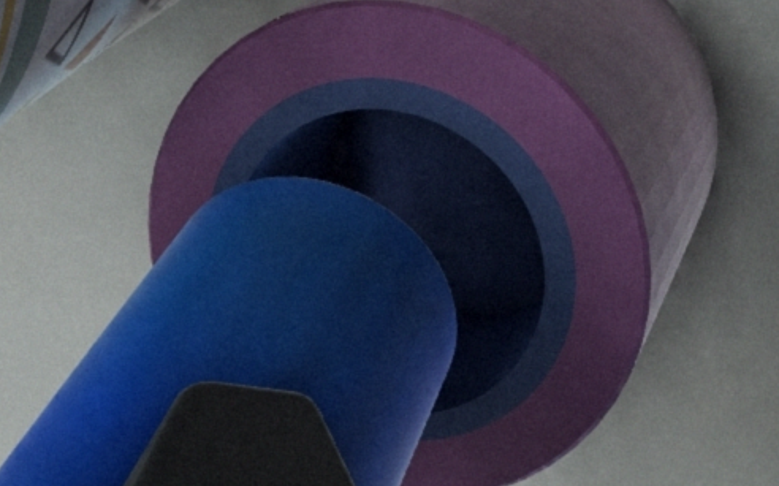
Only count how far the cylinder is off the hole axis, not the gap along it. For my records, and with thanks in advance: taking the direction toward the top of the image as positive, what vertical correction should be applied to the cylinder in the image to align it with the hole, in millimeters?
-2 mm

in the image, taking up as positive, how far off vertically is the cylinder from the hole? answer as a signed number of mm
+2 mm

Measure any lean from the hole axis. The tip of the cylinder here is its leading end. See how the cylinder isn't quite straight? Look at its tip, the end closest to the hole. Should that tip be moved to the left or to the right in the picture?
Right

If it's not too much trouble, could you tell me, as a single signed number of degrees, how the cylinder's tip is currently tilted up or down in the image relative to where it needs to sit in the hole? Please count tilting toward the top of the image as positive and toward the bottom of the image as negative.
+10°

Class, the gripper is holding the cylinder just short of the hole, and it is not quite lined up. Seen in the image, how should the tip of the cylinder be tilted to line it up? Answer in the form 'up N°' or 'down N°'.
down 10°

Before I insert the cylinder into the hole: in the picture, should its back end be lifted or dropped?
Lifted

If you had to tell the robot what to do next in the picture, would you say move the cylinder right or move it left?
I'd say move it right.
